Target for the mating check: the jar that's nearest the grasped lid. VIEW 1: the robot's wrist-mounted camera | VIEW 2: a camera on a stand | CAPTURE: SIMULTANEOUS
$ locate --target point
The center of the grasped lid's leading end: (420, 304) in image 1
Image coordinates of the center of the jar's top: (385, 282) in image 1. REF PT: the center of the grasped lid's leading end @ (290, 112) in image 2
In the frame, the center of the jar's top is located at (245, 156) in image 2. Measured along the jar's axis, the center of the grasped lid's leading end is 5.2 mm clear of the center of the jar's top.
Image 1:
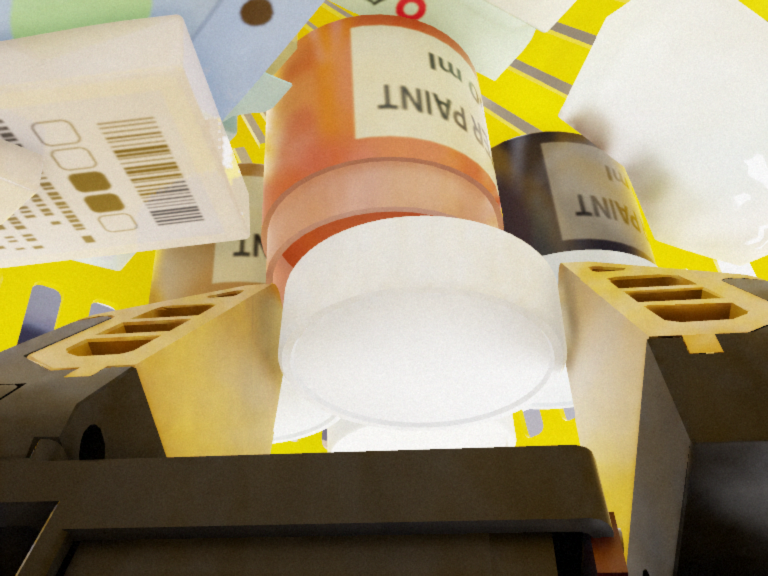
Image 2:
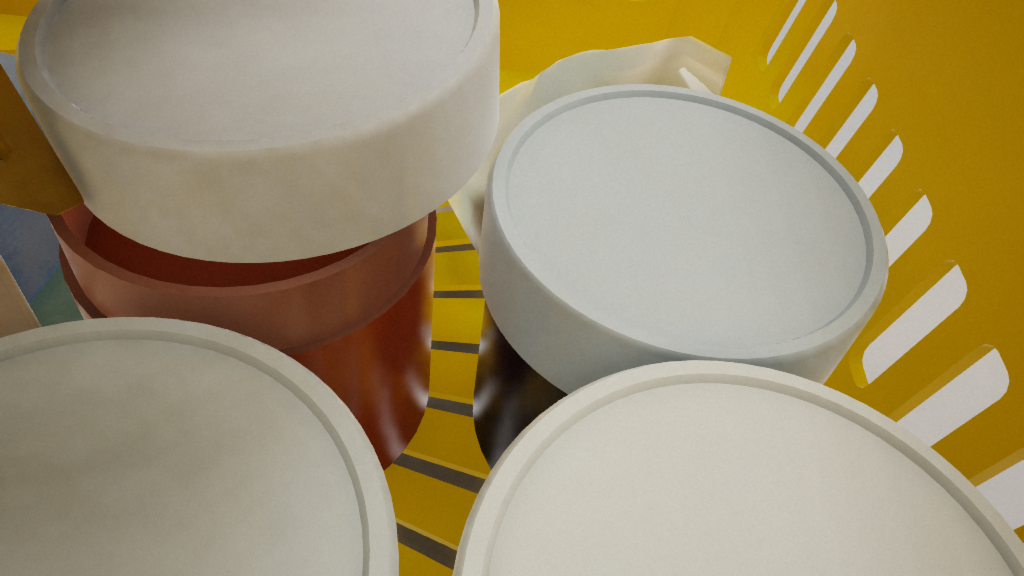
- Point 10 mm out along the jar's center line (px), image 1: (388, 324)
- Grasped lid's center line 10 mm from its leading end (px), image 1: (421, 346)
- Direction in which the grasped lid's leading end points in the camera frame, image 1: [0.02, -0.81, 0.59]
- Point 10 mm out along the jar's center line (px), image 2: (233, 93)
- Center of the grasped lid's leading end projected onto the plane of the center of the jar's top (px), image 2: (294, 144)
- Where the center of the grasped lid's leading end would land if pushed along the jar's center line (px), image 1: (418, 283)

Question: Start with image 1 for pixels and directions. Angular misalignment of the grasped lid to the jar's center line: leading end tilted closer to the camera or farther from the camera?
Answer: Farther

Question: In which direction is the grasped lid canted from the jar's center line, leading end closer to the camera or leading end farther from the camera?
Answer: Farther

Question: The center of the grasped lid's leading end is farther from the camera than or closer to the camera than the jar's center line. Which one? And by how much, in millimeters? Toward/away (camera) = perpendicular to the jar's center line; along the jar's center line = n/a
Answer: 1.1 mm farther

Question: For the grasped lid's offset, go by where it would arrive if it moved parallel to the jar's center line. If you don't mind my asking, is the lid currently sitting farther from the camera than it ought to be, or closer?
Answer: farther

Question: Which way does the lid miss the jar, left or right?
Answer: right

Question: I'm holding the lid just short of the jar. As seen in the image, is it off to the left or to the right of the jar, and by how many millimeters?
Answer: To the right, 6.6 mm

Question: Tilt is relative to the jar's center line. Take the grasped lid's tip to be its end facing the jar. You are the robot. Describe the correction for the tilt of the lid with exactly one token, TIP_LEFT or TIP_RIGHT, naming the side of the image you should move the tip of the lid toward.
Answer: TIP_LEFT

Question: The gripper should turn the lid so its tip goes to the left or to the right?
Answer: So the tip goes to the left.

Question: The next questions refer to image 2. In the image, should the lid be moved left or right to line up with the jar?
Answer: Left

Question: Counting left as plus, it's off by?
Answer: -6.5 mm
